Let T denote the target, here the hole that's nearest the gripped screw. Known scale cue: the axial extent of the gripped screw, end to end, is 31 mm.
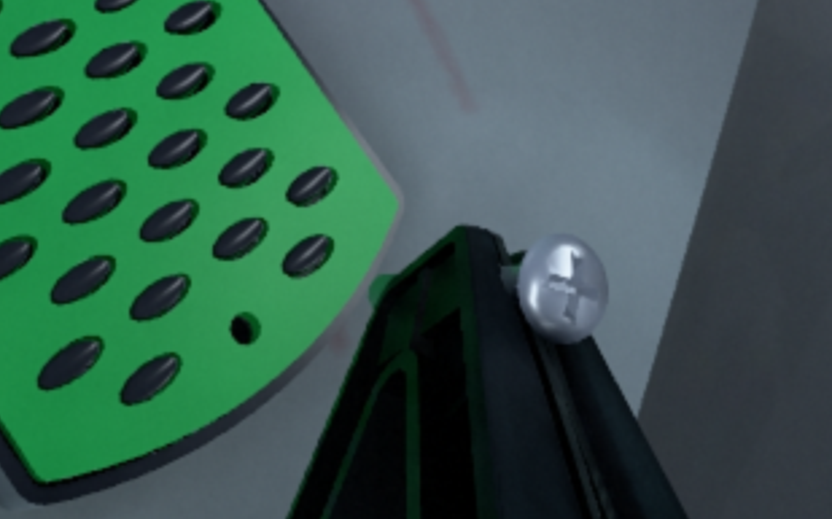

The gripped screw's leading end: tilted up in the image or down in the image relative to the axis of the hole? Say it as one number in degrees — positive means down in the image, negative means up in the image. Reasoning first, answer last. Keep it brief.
Leading end at (385, 294)
30 mm back along its center line: (567, 287)
If it were straight, that would be at (560, 217)
The difference has a component of 66.4 px down in the image
At about 13.88 px/mm, that's 66.4 / 13.88 = 4.8 mm
Its tail end leans asin(4.8 / 30) = 9° that way, so its leading end points up in the image
Answer: -9
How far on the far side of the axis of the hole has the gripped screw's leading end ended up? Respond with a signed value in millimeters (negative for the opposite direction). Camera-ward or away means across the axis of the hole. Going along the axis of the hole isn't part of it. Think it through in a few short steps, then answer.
Leading end at (385, 294), hole at (245, 328)
Gap along the axis ≈ 46.9 mm
Pushed straight in, it lands at (228, 363)
Its miss has a component of 29.4 px toward the camera
Scale that way ≈ 7.36 px/mm
Offset = 29.4 / 7.36 = 4.0 mm
Answer: -4.0
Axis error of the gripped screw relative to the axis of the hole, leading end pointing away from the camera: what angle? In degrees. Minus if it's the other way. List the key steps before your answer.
Leading end at (385, 294)
30 mm back along its center line: (567, 287)
If it were straight, that would be at (560, 217)
The difference has a component of 20.7 px toward the camera
At about 10.69 px/mm, that's 20.7 / 10.69 = 1.9 mm
Its tail end leans asin(1.9 / 30) = 4° that way, so its leading end points away from the camera
Answer: 4
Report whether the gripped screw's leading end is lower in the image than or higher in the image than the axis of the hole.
Lower
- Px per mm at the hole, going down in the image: 7.7
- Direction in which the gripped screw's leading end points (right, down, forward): [-0.46, 0.24, 0.85]
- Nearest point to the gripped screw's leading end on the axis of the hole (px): (404, 248)
